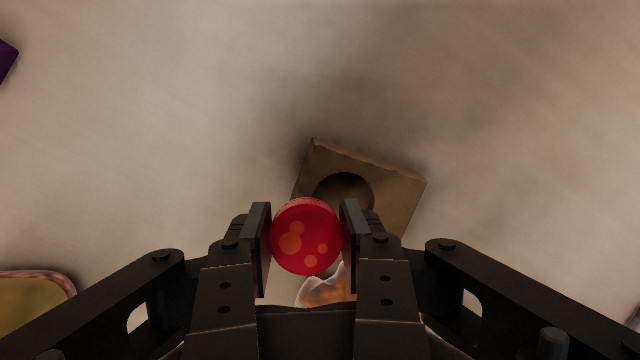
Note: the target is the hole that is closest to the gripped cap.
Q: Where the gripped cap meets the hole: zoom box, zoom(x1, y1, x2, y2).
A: zoom(220, 140, 430, 350)
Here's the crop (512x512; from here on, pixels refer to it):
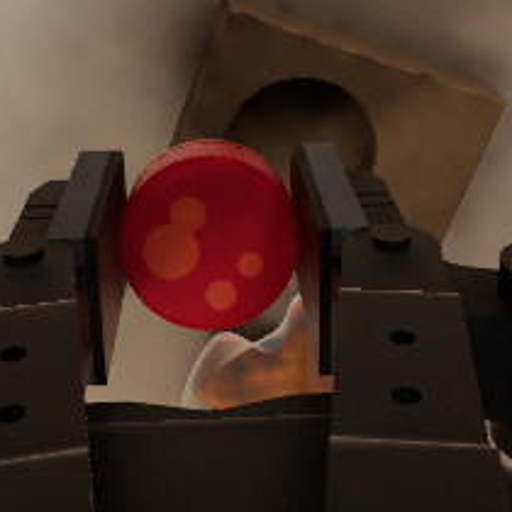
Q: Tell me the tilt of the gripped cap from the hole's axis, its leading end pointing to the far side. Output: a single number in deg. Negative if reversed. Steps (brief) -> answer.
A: If it were straight, the gripped cap would be seen about 26° from end-on
It's seen about 14° from end-on
Its rear end leans 26 - 14 = 12° to the near side, so its leading end points to the far side
So: 12
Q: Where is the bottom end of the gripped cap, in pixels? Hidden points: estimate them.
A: (209, 222)
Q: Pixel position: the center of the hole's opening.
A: (299, 153)
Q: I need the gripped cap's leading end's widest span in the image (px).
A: 169 px
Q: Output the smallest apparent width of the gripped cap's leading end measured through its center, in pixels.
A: 163 px
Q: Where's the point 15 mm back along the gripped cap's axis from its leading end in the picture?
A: (210, 244)
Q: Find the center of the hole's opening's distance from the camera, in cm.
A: 19.5 cm
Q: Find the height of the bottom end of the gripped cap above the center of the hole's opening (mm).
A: 30.2 mm
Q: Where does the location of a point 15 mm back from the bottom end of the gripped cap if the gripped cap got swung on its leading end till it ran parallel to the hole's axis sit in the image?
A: (213, 263)
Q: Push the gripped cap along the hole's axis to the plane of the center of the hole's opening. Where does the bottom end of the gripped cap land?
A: (202, 157)
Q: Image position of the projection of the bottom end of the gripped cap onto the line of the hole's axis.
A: (322, 216)
